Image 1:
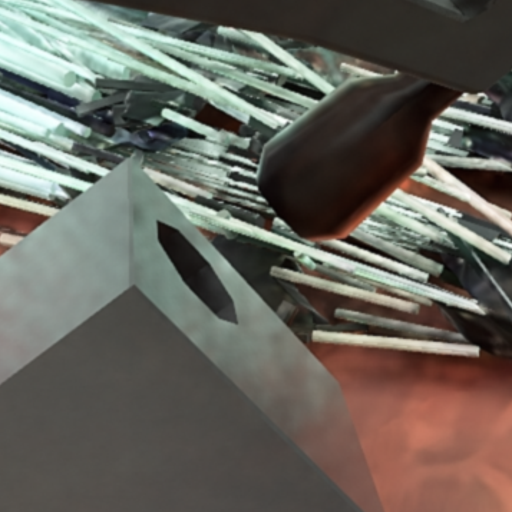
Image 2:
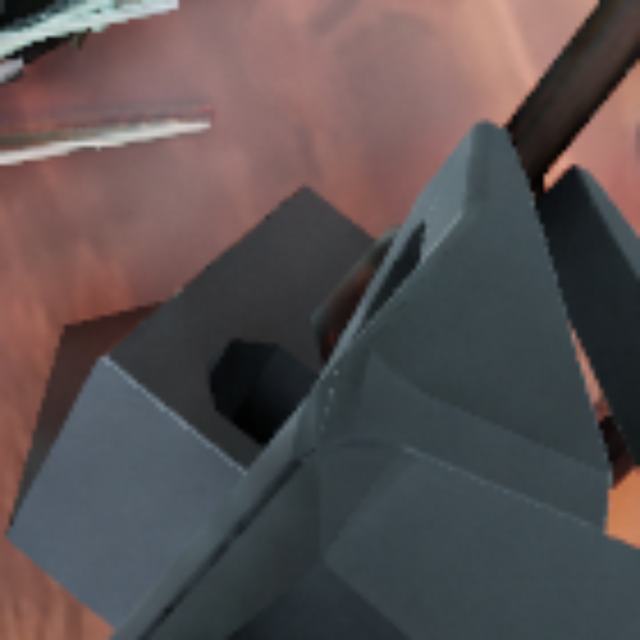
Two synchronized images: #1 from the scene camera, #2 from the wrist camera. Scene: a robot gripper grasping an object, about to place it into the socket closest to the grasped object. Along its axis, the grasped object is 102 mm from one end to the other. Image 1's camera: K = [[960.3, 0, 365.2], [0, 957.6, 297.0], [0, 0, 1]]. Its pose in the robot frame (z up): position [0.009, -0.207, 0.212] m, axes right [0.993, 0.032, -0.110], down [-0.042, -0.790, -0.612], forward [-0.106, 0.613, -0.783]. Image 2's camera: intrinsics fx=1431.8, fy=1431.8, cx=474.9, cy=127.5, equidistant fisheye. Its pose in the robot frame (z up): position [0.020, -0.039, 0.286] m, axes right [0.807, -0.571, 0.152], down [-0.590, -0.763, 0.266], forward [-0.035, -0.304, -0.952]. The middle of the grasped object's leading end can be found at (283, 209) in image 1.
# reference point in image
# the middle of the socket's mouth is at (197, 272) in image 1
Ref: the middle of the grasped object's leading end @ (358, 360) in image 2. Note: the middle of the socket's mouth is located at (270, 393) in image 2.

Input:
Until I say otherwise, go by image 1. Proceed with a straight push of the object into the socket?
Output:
Not yet. Swing the object's tail end 4° toward the bottom of the picture and 4° further from the camera, pivoting on its leading end. Move the object 8.4 mm further from the camera. Then push it straight in.
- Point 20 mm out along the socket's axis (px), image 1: (299, 197)
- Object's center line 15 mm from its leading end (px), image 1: (361, 142)
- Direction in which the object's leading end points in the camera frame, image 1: [-0.76, 0.62, 0.20]
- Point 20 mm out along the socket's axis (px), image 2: (330, 304)
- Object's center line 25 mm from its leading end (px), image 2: (447, 249)
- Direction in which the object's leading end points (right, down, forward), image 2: [-0.49, 0.65, 0.58]
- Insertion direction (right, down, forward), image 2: [-0.49, 0.71, 0.50]
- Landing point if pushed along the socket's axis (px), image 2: (302, 438)
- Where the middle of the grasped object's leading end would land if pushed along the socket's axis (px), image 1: (187, 281)
